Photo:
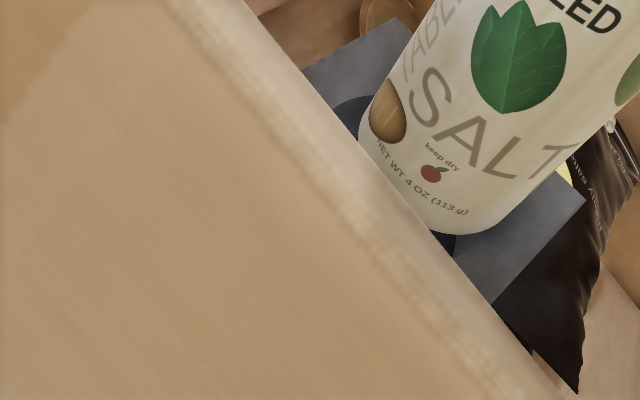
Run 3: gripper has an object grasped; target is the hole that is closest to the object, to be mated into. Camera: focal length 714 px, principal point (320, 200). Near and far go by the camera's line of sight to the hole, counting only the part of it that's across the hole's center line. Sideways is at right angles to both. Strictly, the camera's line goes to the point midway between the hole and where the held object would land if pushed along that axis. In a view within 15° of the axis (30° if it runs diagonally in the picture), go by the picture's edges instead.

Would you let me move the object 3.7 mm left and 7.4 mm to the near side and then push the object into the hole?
Yes. It's already straight, so go ahead.

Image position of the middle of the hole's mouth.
(405, 173)

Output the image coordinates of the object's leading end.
(434, 163)

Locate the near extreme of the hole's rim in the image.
(354, 234)

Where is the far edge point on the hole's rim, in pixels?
(447, 121)

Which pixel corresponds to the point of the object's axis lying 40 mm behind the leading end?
(530, 46)

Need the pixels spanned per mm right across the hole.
4.3

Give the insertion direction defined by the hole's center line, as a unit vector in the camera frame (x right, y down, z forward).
[-0.32, 0.50, 0.80]

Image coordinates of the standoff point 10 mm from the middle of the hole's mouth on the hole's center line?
(424, 148)

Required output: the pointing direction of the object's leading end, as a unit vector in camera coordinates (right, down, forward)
[-0.33, 0.52, 0.79]

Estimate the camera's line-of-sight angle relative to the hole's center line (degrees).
42 deg

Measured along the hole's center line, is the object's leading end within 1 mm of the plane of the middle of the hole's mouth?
yes

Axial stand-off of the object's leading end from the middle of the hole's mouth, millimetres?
1.0 mm

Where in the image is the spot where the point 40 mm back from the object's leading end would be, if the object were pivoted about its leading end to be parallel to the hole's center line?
(529, 48)

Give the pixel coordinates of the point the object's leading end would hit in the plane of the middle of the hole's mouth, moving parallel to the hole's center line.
(432, 165)
